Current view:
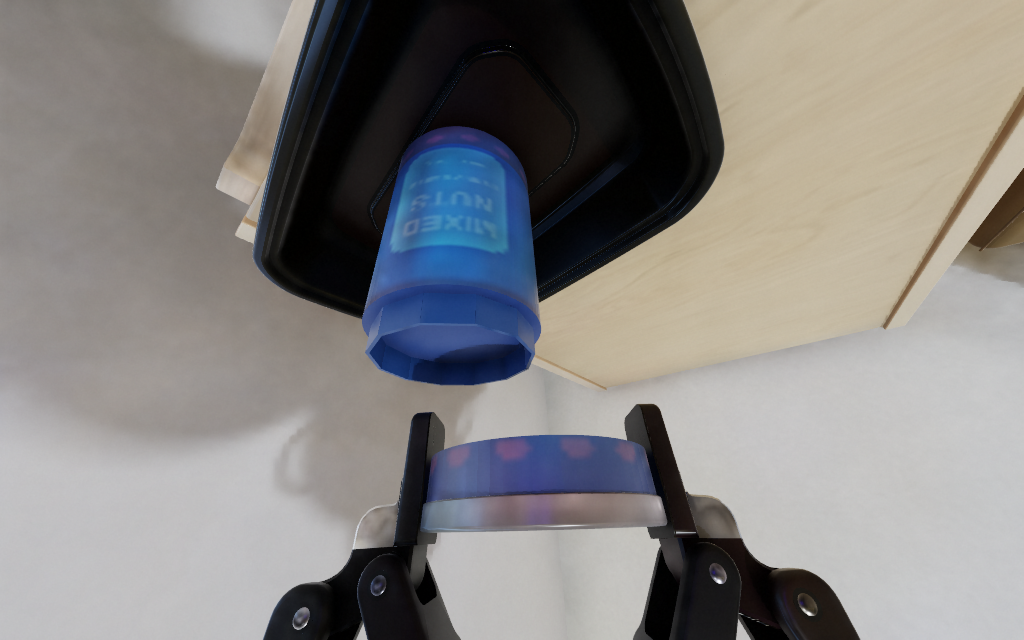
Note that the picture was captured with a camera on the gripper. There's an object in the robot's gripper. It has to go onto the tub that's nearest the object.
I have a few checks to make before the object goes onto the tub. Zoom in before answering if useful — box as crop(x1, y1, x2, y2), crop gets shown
crop(220, 120, 740, 640)
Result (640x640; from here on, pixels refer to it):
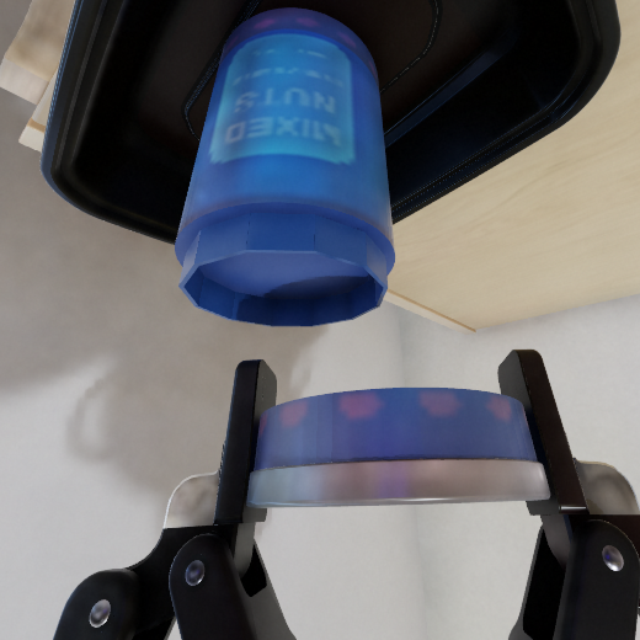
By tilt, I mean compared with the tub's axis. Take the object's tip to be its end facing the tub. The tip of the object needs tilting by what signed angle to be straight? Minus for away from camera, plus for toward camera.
+5°
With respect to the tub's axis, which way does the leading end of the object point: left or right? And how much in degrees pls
1° right
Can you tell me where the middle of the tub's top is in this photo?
(288,298)
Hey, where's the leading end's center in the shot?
(389,418)
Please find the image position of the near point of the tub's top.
(273,250)
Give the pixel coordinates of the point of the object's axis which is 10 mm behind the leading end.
(392,458)
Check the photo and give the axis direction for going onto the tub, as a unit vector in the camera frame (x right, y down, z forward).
[-0.04, -0.87, 0.49]
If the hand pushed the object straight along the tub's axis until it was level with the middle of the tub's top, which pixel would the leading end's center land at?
(381,297)
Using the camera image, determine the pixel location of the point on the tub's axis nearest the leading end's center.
(280,422)
